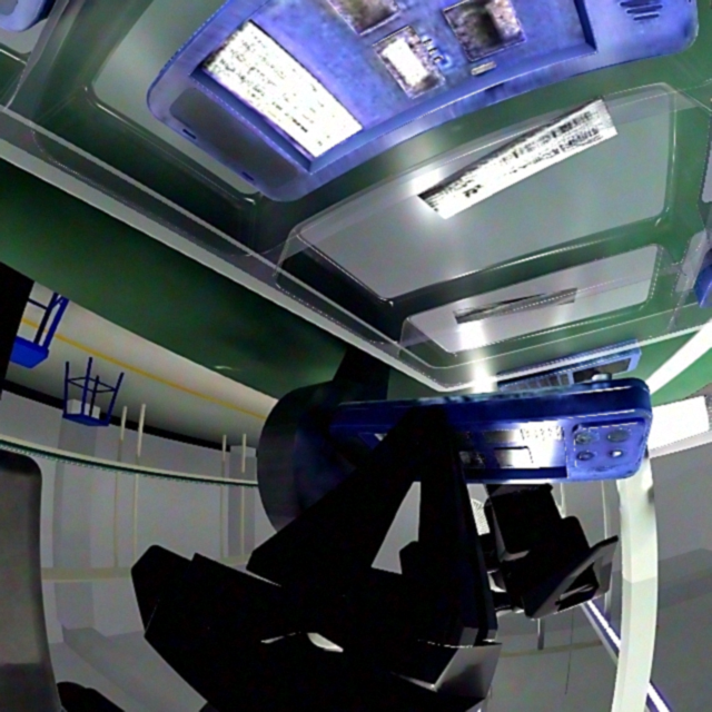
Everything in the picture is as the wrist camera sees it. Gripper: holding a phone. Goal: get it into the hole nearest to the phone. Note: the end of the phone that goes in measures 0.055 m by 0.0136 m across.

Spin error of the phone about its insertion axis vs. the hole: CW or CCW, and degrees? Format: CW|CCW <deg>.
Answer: CCW 2
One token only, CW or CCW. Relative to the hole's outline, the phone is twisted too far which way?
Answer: CCW
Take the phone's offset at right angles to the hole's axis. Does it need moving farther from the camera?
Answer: Yes.
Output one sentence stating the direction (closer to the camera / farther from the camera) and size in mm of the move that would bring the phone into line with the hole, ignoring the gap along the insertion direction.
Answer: Move it 2 mm farther from the camera.
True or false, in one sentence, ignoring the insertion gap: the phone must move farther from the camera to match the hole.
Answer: True, it must move farther from the camera.
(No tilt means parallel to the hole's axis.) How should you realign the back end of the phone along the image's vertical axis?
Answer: Tilt it up
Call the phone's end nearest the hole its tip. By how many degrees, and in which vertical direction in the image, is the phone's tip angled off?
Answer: 6° up
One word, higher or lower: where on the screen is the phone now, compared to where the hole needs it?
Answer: higher
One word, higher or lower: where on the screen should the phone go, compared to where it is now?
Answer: lower
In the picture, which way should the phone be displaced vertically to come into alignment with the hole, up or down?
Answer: Down
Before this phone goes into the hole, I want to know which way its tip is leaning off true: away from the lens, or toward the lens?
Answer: Away from the lens
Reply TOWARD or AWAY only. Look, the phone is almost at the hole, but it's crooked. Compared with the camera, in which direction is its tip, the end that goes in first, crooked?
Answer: AWAY
